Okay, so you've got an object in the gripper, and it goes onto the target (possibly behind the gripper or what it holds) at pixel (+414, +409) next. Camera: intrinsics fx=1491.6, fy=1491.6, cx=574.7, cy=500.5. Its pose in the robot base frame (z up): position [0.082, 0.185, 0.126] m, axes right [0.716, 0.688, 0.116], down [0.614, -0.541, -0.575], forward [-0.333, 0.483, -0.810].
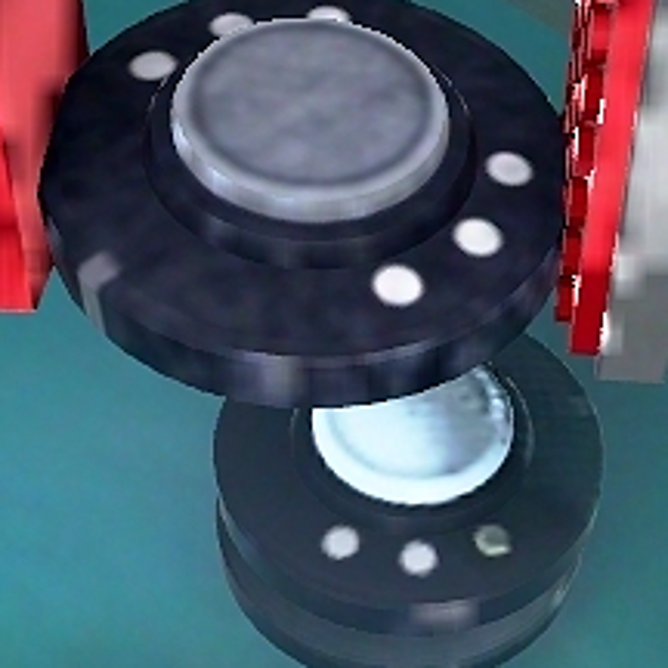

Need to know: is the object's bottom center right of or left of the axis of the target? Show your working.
Bottom at (314, 208), target at (414, 409)
Gap along the axis ≈ 30.1 mm
Pushed straight on, it lands at (323, 462)
Its miss has a component of 90.5 px left
Scale that way ≈ 11.39 px/mm
Offset = 90.5 / 11.39 = 7.9 mm
So: left
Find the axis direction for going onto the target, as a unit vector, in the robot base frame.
[0.00, 0.00, -1.00]
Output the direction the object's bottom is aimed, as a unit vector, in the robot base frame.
[-0.03, 0.01, -1.00]
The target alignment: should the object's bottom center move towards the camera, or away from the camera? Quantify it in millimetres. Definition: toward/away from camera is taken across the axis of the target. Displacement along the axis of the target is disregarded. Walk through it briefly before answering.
Bottom at (314, 208), target at (414, 409)
Gap along the axis ≈ 30.1 mm
Pushed straight on, it lands at (323, 462)
Its miss has a component of 53.5 px towards the camera
Scale that way ≈ 8.95 px/mm
Offset = 53.5 / 8.95 = 6.0 mm
So: away, 6.0 mm
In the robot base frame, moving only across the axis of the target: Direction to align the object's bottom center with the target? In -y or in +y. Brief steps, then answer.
Move right ≈ 7.9 mm, along [0.67, 0.74, 0.00]
Move away from the camera ≈ 6.0 mm, along [-0.74, 0.67, 0.00]
y: 7.9 × 0.74 + 6.0 × 0.67 = 9.9 mm
So: +y
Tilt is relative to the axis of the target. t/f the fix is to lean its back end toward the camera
false
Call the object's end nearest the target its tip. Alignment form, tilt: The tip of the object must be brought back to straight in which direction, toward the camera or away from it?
The tip must be brought back 2° toward the camera.
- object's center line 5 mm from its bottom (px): (313, 155)
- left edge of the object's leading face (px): (48, 197)
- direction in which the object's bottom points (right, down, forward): [-0.13, 0.55, 0.83]
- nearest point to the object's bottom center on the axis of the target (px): (426, 154)
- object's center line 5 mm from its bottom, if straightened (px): (312, 154)
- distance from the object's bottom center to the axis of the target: 9.9 mm
